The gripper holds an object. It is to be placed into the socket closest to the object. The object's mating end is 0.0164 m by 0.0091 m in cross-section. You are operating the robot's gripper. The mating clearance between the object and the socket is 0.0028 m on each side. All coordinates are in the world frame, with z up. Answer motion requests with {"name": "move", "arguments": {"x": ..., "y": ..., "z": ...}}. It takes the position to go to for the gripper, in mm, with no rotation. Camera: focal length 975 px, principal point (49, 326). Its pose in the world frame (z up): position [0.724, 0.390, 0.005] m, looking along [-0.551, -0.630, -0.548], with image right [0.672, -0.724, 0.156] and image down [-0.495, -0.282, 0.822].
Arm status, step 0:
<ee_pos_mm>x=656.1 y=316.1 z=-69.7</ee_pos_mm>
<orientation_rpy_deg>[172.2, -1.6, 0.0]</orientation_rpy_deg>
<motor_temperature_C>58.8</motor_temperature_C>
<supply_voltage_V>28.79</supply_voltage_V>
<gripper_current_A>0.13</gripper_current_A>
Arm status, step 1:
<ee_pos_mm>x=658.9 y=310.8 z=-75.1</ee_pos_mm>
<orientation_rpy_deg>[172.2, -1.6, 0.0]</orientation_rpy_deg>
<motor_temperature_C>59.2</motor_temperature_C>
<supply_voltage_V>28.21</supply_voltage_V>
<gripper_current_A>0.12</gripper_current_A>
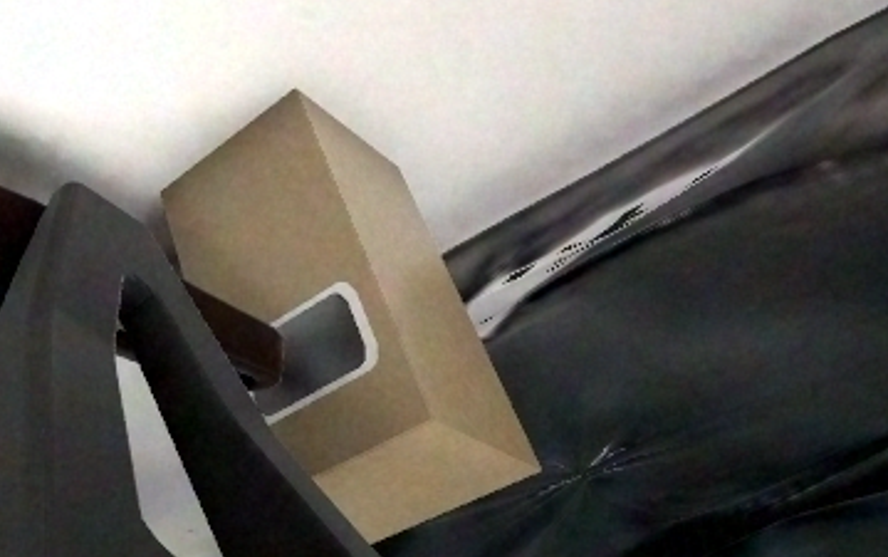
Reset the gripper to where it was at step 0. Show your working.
Now at x=658.9 y=310.8 z=-75.1
Move by x=-2.8 y=5.3 z=5.4
x: 658.9 - 2.8 = 656.1
y: 310.8 + 5.3 = 316.1
z: -75.1 + 5.4 = -69.7
So: {"name": "move", "arguments": {"x": 656.1, "y": 316.1, "z": -69.7}}

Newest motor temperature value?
59.2 C

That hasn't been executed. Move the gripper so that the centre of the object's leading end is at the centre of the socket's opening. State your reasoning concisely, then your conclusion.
Now at x=658.9 y=310.8 z=-75.1
Move by x=1.5 y=-12.4 z=-5.8
x: 658.9 + 1.5 = 660.4
y: 310.8 - 12.4 = 298.4
z: -75.1 - 5.8 = -80.9
So: {"name": "move", "arguments": {"x": 660.4, "y": 298.4, "z": -80.9}}
